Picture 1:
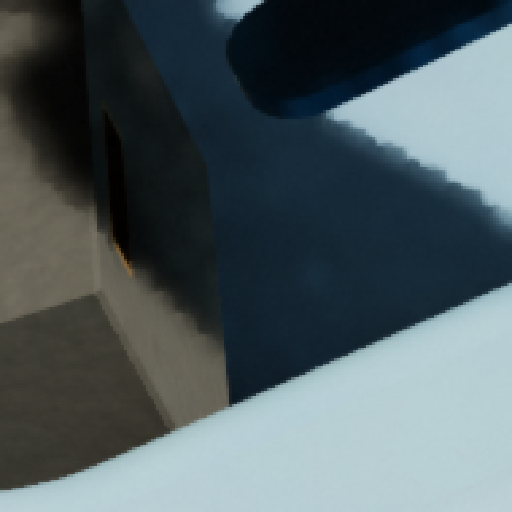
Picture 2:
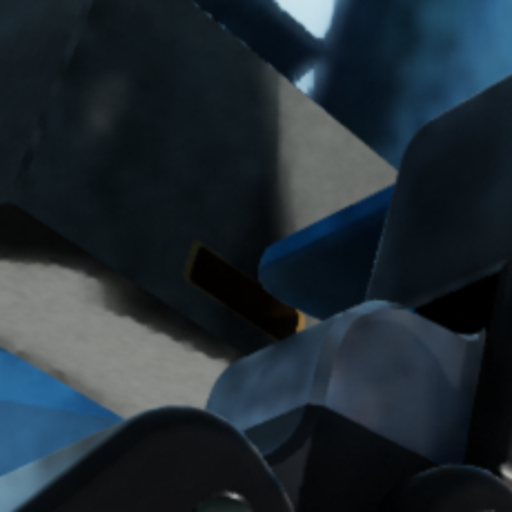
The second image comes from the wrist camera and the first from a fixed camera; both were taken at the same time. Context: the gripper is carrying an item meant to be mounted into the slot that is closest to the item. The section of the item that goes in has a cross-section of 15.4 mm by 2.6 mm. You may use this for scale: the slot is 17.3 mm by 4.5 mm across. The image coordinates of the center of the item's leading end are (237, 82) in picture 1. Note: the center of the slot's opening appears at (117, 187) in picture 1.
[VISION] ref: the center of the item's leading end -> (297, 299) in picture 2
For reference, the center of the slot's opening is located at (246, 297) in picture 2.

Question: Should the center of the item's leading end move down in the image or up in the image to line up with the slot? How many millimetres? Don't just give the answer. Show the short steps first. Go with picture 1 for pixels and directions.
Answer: Leading end at (237, 82), slot at (117, 187)
Gap along the axis ≈ 12.9 mm
Pushed straight in, it lands at (98, 128)
Its miss has a component of 62.4 px up in the image
Scale that way ≈ 11.51 px/mm
Offset = 62.4 / 11.51 = 5.4 mm
=> 5.4 mm down

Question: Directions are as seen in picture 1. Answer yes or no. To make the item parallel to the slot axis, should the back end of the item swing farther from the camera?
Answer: no

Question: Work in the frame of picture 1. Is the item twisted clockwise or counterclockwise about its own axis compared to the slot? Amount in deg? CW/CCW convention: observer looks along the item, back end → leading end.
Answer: 1° clockwise

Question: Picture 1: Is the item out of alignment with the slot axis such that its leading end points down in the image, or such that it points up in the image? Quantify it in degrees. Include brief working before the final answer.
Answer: Leading end at (237, 82)
10 mm back along its center line: (342, 32)
If it were straight, that would be at (346, 45)
The difference has a component of 14.1 px up in the image
At about 11.63 px/mm, that's 14.1 / 11.63 = 1.2 mm
Its back end leans asin(1.2 / 10) = 7° that way, so its leading end points down in the image
=> 7° down
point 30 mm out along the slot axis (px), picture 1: (443, 79)
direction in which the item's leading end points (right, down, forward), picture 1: [-0.90, 0.43, 0.04]
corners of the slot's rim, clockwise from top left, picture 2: (199, 244), (300, 314), (291, 348), (188, 279)
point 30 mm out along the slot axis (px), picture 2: (452, 264)
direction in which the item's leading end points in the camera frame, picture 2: [-0.57, 0.31, 0.76]
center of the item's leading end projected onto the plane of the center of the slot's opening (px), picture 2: (214, 312)

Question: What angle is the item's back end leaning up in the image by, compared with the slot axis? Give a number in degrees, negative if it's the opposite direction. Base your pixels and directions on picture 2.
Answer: 10

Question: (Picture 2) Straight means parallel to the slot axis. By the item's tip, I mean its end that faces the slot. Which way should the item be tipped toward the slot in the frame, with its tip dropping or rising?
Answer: rising

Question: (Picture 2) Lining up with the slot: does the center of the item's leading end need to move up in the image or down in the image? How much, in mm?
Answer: 1.1 mm up

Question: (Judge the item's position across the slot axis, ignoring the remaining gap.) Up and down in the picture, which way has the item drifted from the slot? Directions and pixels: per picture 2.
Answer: Down
